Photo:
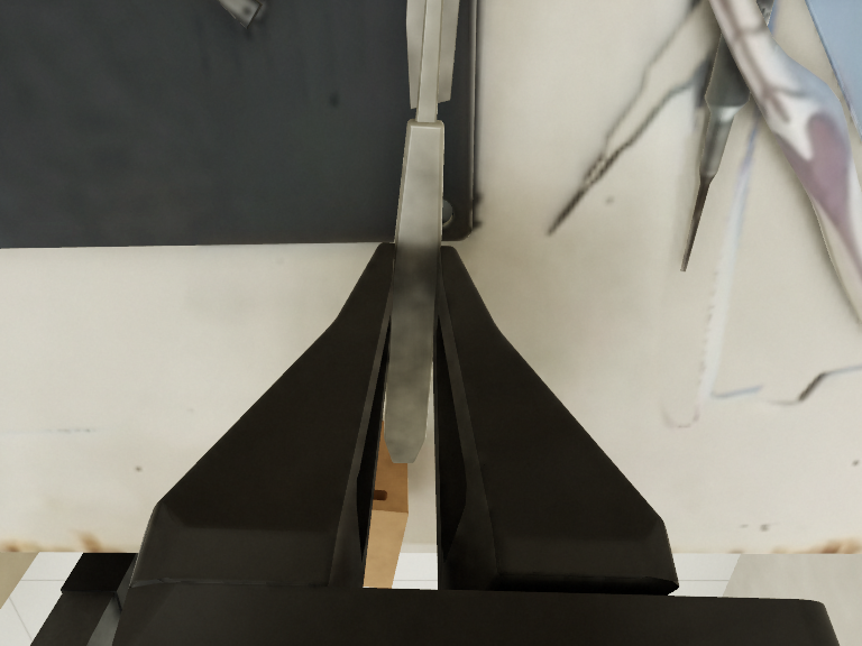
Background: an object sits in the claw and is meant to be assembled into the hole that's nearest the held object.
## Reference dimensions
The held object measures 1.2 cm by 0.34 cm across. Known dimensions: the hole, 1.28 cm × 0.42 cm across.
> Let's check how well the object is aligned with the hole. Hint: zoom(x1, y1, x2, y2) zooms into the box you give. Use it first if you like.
zoom(290, 320, 490, 520)
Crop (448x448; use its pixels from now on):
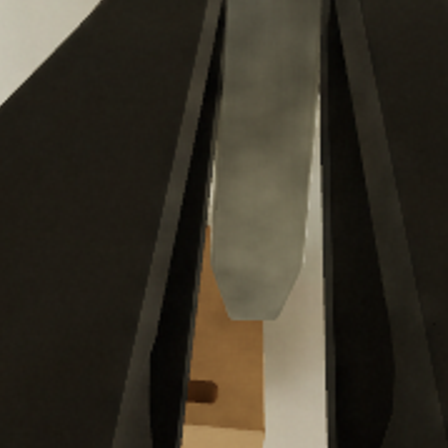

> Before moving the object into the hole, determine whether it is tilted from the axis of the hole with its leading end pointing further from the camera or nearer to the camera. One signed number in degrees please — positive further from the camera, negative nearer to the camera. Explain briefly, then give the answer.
Leading end at x=253, y=313
30 mm back along its center line: x=263, y=152
If it were straight, that would be at x=291, y=129
The difference has a component of 23.6 px nearer to the camera
At about 4.71 px/mm, that's 23.6 / 4.71 = 5.0 mm
Its back end leans asin(5.0 / 30) = 10° that way, so its leading end points further from the camera
Final answer: +10

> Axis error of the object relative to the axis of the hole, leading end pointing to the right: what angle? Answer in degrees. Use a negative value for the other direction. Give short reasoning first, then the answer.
Leading end at x=253, y=313
30 mm back along its center line: x=263, y=152
If it were straight, that would be at x=291, y=129
The difference has a component of 24.2 px to the left
At about 8.29 px/mm, that's 24.2 / 8.29 = 2.9 mm
Its back end leans asin(2.9 / 30) = 6° that way, so its leading end points to the right
Final answer: +6

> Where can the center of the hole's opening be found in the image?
x=172, y=388

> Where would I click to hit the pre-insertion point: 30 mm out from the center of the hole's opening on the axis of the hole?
x=202, y=220

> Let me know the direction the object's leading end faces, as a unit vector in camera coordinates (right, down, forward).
[-0.07, 0.79, 0.61]

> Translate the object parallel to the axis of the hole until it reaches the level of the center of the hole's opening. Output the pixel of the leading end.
x=235, y=399
